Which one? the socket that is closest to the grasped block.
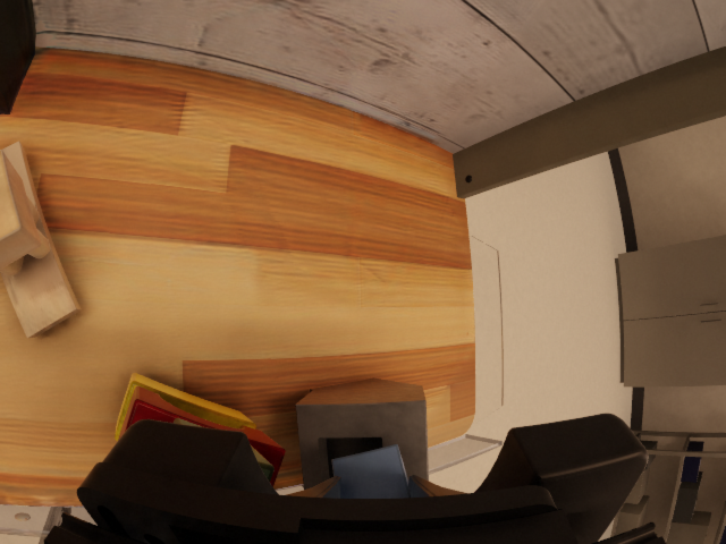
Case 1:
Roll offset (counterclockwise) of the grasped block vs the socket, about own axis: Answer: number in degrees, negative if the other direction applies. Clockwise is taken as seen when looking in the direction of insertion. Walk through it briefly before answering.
Across its leading end, its midline runs from (340, 485) to (405, 470)
Matched to the socket, that would run from (339, 479) to (406, 477)
So it's rolled about 12° counterclockwise
Answer: +12
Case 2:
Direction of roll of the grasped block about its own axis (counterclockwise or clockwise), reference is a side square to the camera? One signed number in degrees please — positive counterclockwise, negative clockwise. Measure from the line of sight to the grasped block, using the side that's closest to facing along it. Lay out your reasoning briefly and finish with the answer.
Across its leading end, its midline runs from (340, 485) to (405, 470)
Square to the camera, that would run from (339, 476) to (406, 480)
So it's rolled about 19° counterclockwise
Answer: +19
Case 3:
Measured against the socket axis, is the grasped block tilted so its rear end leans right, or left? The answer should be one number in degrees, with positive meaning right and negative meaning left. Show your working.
Leading end at (373, 479)
10 mm back along its center line: (372, 489)
If it were straight, that would be at (371, 488)
The difference has a component of 1.4 px right
At about 2.41 px/mm, that's 1.4 / 2.41 = 0.6 mm
Its rear end leans asin(0.6 / 10) = 3° that way, so its leading end points left
Answer: +3
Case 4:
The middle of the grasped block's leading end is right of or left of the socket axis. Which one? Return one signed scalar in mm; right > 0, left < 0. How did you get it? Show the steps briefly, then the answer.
Leading end at (373, 479), socket at (351, 466)
Gap along the axis ≈ 13.2 mm
Pushed straight in, it lands at (375, 467)
Its miss has a component of 23.3 px right
Scale that way ≈ 2.11 px/mm
Offset = 23.3 / 2.11 = 11.0 mm
Answer: +11.0
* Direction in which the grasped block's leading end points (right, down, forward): [0.05, 0.11, 0.99]
